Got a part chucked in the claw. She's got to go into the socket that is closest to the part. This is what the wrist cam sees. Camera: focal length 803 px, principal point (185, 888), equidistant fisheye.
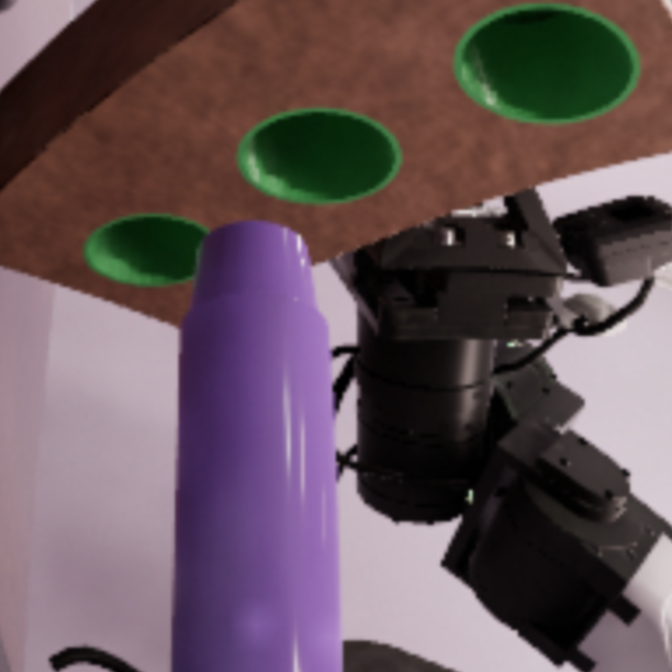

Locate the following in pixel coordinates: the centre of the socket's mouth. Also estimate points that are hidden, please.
(319, 159)
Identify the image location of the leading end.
(252, 249)
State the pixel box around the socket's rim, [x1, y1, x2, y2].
[243, 112, 394, 200]
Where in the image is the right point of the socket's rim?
(395, 160)
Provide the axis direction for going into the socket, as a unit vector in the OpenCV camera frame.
[-0.01, -0.98, -0.18]
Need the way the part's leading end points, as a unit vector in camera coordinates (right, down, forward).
[0.01, -0.99, -0.16]
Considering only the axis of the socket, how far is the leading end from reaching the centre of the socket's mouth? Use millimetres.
38 mm
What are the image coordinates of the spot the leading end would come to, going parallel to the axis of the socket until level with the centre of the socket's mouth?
(246, 136)
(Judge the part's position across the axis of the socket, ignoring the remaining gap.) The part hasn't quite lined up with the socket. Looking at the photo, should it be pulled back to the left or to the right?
It should be pulled back to the right.
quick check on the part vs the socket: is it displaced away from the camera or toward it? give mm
toward the camera, 10 mm
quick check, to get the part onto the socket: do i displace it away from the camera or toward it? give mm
away from the camera, 10 mm
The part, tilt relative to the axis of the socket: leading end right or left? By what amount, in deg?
right, 1°
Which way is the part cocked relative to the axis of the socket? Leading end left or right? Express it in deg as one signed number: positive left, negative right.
-1
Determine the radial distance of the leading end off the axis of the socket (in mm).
20 mm
